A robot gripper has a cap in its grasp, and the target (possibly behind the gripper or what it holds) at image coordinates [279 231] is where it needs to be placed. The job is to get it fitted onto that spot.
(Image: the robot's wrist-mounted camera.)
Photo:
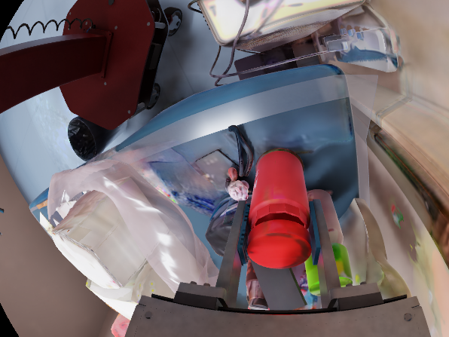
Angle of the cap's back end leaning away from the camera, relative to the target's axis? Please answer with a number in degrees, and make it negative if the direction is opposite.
1

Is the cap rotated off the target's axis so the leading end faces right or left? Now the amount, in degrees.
0 degrees

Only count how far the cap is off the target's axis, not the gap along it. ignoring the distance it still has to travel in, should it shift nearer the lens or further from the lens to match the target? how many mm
nearer the lens, 9 mm

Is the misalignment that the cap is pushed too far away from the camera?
Yes

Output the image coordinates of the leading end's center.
(279,240)

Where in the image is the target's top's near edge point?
(279,210)

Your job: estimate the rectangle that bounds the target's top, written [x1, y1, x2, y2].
[251, 211, 307, 248]

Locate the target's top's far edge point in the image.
(279,248)

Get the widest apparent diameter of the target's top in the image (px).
56 px

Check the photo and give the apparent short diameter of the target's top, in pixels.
37 px

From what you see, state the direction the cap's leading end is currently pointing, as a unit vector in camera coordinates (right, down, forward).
[0.04, -0.54, 0.84]

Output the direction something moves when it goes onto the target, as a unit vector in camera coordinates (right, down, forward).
[0.04, -0.53, 0.85]

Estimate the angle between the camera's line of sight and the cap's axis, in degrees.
52 degrees

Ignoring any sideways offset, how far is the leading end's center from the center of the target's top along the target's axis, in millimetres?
1 mm

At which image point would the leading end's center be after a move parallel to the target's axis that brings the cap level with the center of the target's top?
(279,239)

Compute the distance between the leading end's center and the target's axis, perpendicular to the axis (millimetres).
9 mm
